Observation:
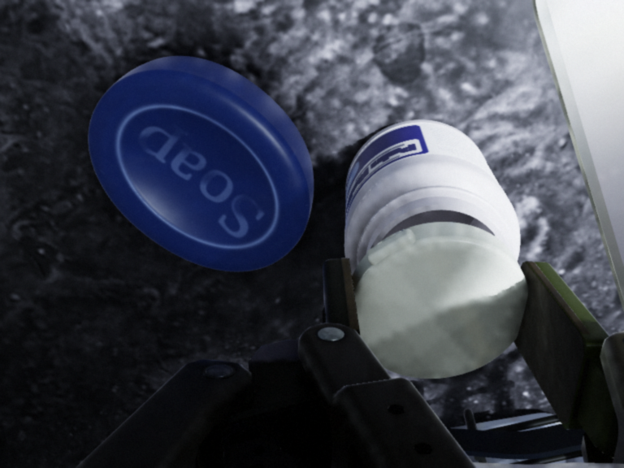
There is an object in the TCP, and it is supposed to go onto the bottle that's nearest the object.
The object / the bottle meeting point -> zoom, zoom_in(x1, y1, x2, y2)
zoom_in(310, 150, 570, 410)
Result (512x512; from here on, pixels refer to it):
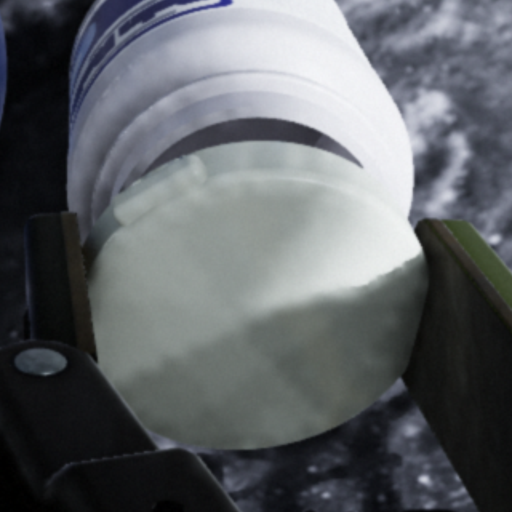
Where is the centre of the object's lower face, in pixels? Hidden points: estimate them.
[243, 284]
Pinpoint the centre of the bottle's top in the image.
[251, 238]
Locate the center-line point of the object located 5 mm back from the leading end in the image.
[250, 309]
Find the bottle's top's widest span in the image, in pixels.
290
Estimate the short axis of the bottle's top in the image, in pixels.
252
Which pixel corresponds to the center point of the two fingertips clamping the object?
[241, 285]
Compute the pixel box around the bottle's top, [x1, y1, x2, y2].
[108, 106, 396, 359]
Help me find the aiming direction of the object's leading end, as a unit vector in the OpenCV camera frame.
[-0.01, -0.54, 0.84]
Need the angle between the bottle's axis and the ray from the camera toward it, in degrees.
28
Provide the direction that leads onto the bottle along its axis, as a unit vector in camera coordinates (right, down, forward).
[0.05, -0.40, 0.91]
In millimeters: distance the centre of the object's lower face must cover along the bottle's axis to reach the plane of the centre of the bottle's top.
7 mm
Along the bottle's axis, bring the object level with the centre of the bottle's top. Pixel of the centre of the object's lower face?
[237, 258]
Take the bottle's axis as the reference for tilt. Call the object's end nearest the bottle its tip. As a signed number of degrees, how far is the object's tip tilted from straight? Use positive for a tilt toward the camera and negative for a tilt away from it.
+9°
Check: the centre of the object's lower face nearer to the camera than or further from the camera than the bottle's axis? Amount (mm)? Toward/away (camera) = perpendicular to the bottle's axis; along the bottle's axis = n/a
2 mm further
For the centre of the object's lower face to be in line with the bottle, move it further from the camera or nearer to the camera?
nearer
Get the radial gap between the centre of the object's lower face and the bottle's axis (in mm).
3
